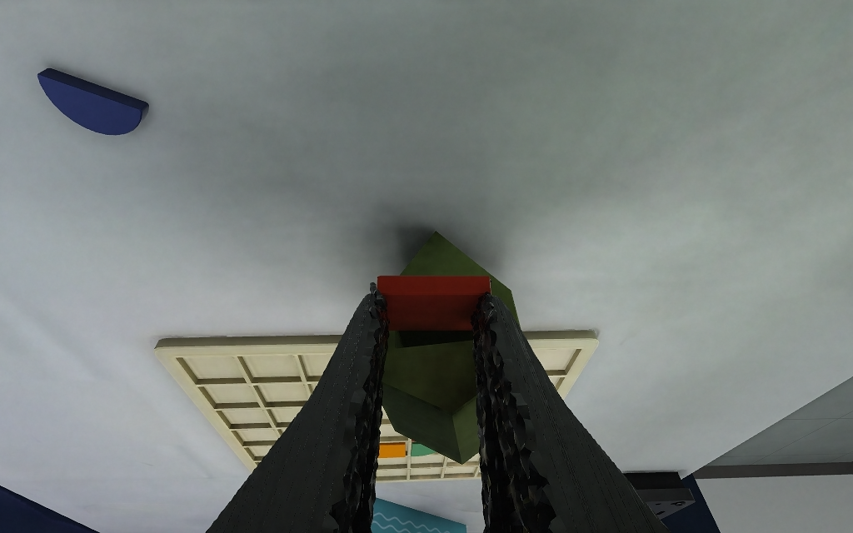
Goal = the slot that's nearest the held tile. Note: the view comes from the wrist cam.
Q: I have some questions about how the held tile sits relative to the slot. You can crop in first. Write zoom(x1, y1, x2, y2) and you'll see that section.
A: zoom(360, 200, 560, 400)
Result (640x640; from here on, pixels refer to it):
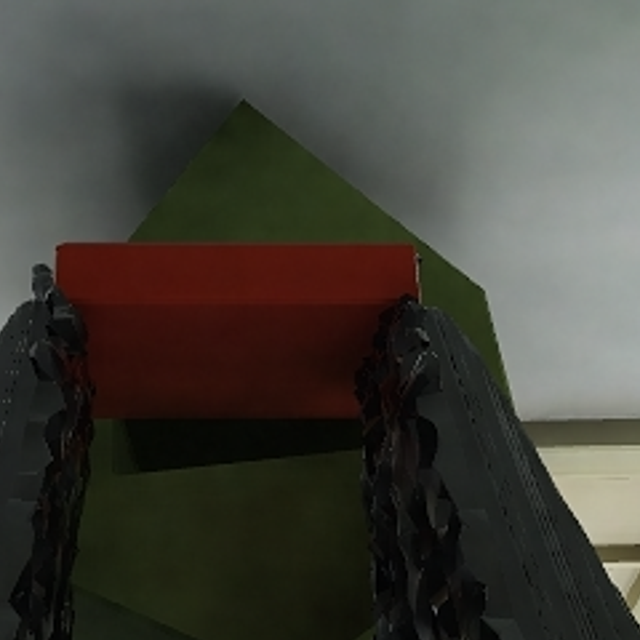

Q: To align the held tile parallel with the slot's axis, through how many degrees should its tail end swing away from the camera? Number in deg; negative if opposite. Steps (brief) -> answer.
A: If it were straight, the held tile would be seen about 37° from end-on
It's seen about 19° from end-on
Its tail end leans 37 - 19 = 18° towards the camera, so its leading end points away from the camera
Answer: 18

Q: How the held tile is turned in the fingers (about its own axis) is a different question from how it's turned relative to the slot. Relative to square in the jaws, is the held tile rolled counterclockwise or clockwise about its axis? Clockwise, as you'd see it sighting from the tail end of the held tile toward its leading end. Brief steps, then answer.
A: Across its leading end, its midline runs from (75, 393) to (366, 392)
Square in the fingers, that would run from (75, 389) to (366, 396)
So it's rolled about 2° counterclockwise
Answer: counterclockwise

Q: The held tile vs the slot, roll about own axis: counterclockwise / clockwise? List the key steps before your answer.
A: Across its leading end, its midline runs from (75, 393) to (366, 392)
Matched to the slot, that would run from (75, 399) to (366, 387)
So it's rolled about 2° clockwise
Answer: clockwise

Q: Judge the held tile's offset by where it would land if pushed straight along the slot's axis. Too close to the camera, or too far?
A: Too close.

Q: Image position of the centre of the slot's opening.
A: (270, 418)

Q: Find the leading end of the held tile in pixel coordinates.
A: (221, 393)

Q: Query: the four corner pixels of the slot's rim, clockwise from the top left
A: (113, 397), (424, 362), (440, 440), (111, 476)

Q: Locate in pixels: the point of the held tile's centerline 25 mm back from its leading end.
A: (236, 276)

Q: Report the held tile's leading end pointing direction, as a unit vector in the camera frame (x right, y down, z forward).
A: [-0.04, 0.46, 0.89]

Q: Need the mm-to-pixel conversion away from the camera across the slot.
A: 8.9

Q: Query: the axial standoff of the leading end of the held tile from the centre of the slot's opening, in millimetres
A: 6.6 mm

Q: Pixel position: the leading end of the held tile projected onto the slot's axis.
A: (263, 375)

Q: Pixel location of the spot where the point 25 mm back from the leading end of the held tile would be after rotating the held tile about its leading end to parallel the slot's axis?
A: (178, 196)

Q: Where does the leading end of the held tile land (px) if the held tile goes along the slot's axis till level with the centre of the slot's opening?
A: (230, 435)
